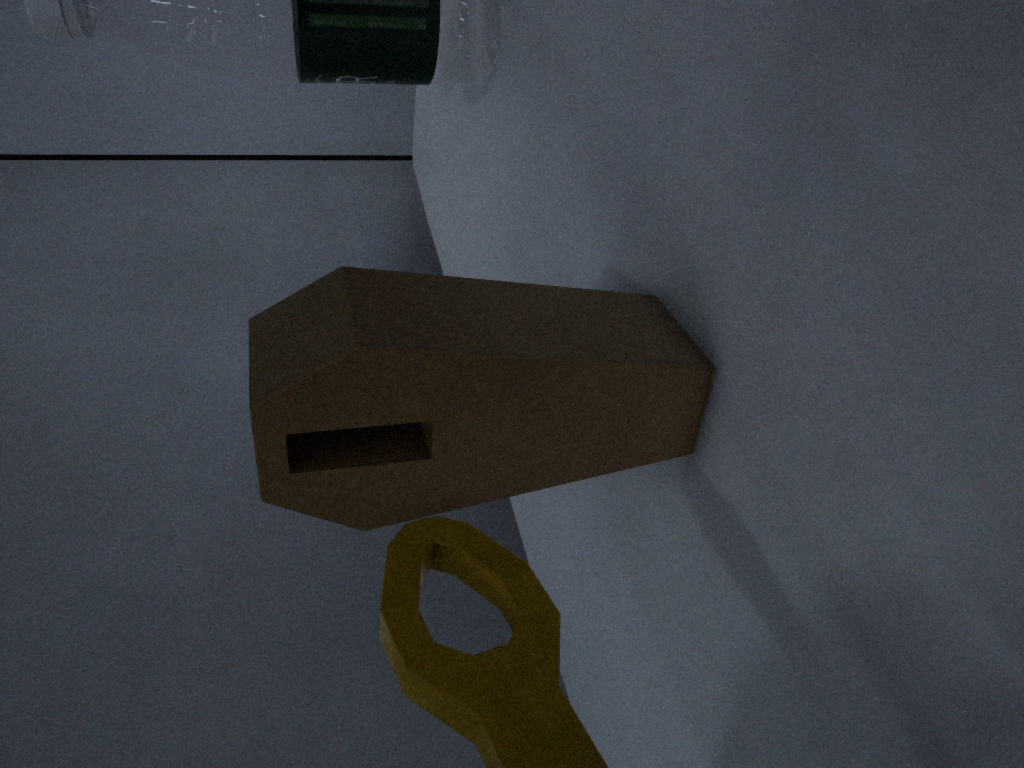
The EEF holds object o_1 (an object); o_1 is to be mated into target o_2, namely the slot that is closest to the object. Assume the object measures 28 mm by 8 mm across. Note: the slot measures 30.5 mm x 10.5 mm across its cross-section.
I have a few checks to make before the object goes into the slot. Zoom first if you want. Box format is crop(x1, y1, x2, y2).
crop(140, 248, 660, 768)
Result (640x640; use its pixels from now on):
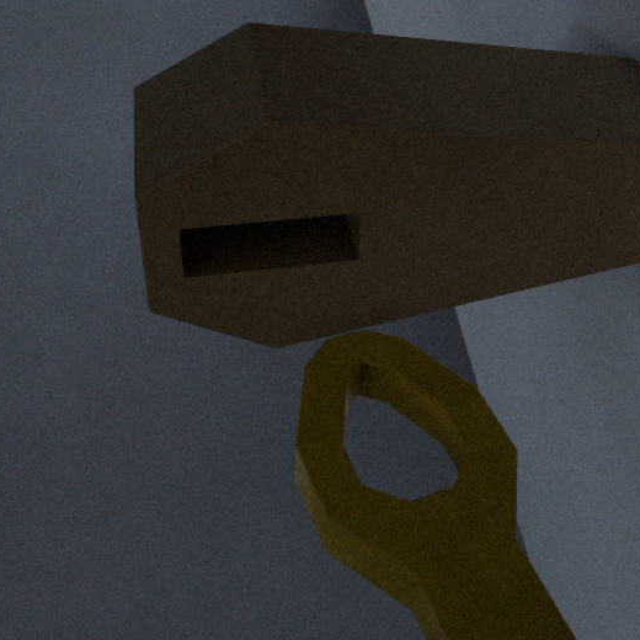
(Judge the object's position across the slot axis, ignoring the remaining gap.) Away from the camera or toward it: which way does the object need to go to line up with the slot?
toward
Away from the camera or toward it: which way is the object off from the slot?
away
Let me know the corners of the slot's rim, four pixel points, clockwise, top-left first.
x=179, y=229, x=360, y=212, x=359, y=259, x=183, y=278
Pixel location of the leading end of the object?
x=344, y=351
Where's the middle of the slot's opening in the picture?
x=272, y=245
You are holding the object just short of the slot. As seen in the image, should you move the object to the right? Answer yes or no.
No
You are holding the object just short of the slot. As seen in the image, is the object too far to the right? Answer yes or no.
Yes
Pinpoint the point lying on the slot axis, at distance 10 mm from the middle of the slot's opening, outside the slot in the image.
x=279, y=282
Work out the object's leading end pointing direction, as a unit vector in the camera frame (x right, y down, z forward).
[-0.45, -0.57, 0.69]
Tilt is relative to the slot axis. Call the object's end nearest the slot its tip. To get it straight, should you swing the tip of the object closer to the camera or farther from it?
farther
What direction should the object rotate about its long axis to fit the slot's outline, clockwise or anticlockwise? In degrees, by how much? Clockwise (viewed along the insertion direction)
Anticlockwise, 1.0°
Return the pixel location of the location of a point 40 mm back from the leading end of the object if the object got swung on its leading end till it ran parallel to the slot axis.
x=397, y=577
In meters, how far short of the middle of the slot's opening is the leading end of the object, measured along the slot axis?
0.0267 m
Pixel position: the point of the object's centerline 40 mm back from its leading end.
x=461, y=568
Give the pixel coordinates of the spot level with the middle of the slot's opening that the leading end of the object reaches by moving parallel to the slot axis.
x=318, y=244
